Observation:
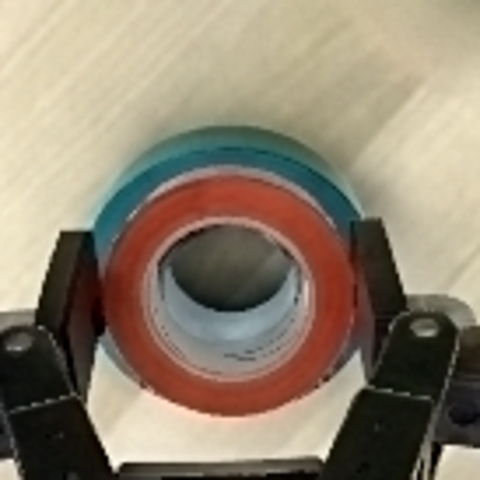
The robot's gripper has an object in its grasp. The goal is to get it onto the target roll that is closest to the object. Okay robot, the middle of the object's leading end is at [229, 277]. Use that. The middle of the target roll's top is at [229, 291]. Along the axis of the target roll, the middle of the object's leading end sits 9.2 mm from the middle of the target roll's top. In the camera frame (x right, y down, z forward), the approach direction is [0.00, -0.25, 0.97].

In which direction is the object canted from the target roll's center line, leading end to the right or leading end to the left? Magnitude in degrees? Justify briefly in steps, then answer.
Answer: Leading end at [229, 277]
10 mm back along its center line: [228, 288]
If it were straight, that would be at [229, 297]
The difference has a component of 0.6 px to the left
At about 4.63 px/mm, that's 0.6 / 4.63 = 0.1 mm
Its rear end leans asin(0.1 / 10) = 1° that way, so its leading end points to the right
=> 1° right
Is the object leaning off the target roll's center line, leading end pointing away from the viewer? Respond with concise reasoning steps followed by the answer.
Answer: If it were straight, the object would be seen about 26° from end-on
It's seen about 14° from end-on
Its rear end leans 26 - 14 = 12° toward the viewer, so its leading end points away from the viewer
=> Yes
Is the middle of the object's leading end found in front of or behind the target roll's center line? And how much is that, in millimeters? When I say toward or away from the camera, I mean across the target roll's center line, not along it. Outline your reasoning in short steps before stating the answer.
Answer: Leading end at [229, 277], target roll at [229, 291]
Gap along the axis ≈ 9.2 mm
Pushed straight on, it lands at [230, 260]
Its miss has a component of 30.7 px toward the viewer
Scale that way ≈ 3.77 px/mm
Offset = 30.7 / 3.77 = 8.1 mm
=> 8.1 mm in front
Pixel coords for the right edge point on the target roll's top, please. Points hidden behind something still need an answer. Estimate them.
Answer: [379, 295]
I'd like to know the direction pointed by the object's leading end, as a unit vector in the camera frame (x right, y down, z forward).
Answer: [0.00, -0.04, 1.00]
